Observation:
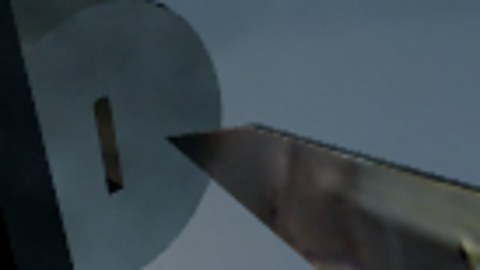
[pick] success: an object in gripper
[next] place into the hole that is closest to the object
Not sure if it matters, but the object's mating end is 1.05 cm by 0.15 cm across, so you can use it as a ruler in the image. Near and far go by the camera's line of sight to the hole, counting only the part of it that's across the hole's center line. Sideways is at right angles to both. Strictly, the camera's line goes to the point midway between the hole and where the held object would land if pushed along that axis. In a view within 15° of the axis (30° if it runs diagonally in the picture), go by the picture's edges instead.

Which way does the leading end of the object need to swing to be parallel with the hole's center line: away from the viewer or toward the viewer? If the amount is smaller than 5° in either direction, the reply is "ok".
toward
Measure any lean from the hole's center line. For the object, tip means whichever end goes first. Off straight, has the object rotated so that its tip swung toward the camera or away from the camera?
Away from the camera
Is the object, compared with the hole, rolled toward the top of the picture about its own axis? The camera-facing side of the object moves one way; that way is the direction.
yes
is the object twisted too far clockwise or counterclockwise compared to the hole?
clockwise
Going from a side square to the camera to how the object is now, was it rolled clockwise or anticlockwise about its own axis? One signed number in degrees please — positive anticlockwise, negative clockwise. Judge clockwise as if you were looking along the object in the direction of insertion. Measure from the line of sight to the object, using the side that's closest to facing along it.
26.2
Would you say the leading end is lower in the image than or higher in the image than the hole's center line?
higher
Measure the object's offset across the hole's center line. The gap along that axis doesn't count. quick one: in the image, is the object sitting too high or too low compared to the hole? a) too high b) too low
a
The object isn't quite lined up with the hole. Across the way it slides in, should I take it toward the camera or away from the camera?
toward
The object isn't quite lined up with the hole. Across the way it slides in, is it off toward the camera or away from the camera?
away
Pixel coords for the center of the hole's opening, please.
(108, 145)
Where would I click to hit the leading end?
(169, 135)
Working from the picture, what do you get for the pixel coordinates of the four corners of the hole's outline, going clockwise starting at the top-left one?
(92, 101), (108, 94), (123, 188), (108, 195)
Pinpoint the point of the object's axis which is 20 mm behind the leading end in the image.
(270, 178)
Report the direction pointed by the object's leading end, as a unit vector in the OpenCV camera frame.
[-0.50, -0.10, 0.86]
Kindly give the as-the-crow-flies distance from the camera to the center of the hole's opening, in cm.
21.8 cm
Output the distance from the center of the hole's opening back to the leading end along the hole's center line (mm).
5
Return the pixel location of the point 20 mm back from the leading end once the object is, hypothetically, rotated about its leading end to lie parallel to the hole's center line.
(294, 187)
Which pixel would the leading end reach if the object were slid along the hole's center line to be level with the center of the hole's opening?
(141, 124)
